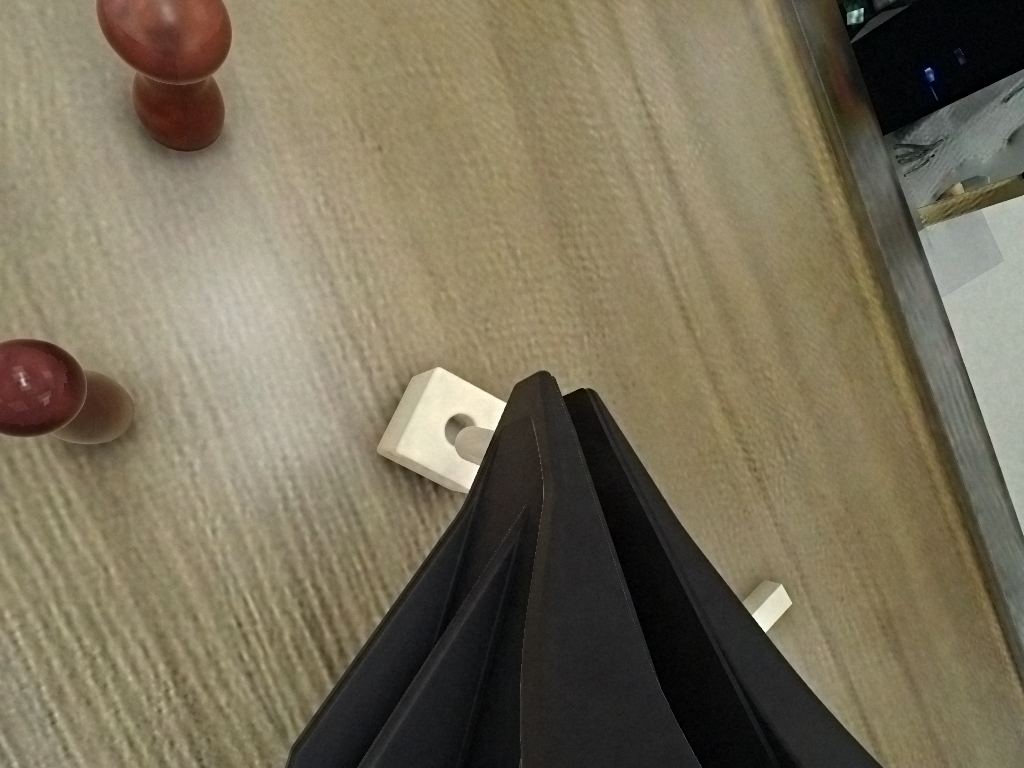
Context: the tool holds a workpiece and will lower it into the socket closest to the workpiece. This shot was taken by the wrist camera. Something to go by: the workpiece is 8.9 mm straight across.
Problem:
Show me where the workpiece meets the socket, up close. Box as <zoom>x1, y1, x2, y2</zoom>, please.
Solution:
<zoom>390, 380, 550, 540</zoom>
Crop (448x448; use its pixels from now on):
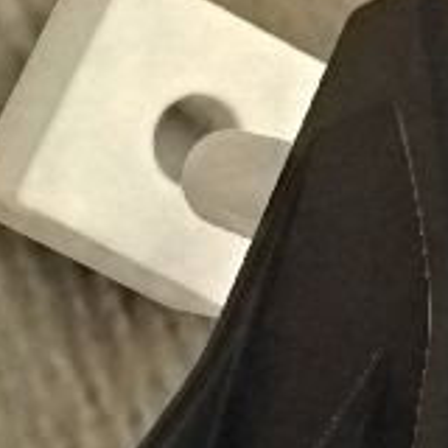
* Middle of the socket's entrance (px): (199, 141)
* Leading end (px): (227, 177)
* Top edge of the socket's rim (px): (197, 93)
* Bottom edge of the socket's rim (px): (202, 190)
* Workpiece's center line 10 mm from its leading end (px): (263, 188)
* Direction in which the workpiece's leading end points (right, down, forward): [-0.36, -0.01, 0.93]
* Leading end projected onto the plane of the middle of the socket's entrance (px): (137, 179)
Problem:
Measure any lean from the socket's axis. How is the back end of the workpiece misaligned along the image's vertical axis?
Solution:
Tilted down
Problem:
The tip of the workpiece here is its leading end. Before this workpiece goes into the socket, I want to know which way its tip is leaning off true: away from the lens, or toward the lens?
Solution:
Away from the lens
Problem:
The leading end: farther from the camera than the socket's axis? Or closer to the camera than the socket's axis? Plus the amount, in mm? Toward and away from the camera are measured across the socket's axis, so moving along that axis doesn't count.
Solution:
7.1 mm closer
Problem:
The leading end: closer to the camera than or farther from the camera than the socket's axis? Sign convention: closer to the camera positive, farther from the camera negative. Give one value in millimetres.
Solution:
+7.1
